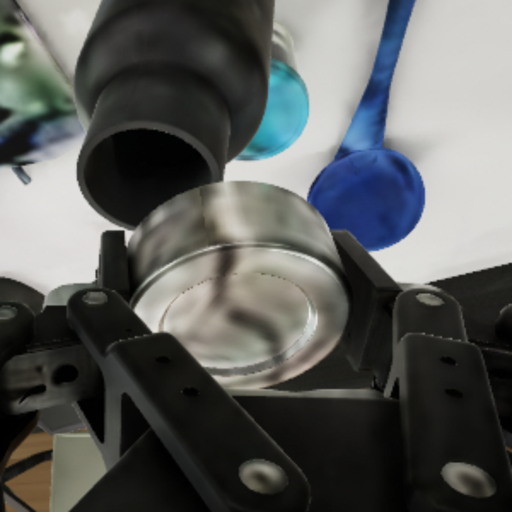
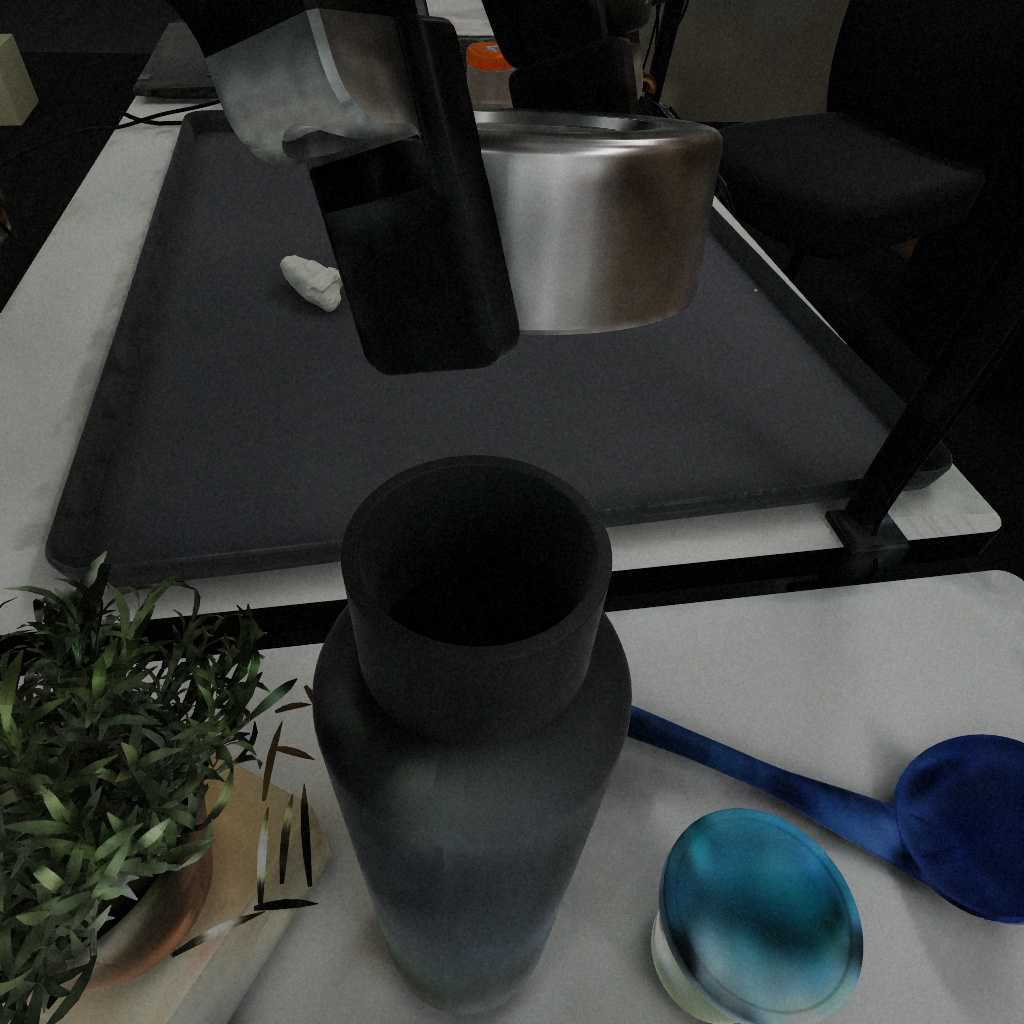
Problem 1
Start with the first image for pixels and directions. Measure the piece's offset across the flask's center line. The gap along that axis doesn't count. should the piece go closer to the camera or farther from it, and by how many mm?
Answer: farther from the camera, 7.9 mm
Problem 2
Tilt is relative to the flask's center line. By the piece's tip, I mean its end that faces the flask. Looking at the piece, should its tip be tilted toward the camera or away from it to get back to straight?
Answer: toward
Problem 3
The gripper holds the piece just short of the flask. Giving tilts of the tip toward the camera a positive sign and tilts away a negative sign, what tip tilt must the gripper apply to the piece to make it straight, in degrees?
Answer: +8°
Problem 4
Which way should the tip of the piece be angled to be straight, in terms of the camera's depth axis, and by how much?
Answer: Toward the camera, 8°
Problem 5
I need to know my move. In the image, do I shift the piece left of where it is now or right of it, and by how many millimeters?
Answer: Left of it, 26.5 mm
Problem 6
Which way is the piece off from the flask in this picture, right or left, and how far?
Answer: Right, 26.5 mm
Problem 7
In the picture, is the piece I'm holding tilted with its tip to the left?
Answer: Yes
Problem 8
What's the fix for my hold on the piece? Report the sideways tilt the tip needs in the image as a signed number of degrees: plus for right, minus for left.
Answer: 11°
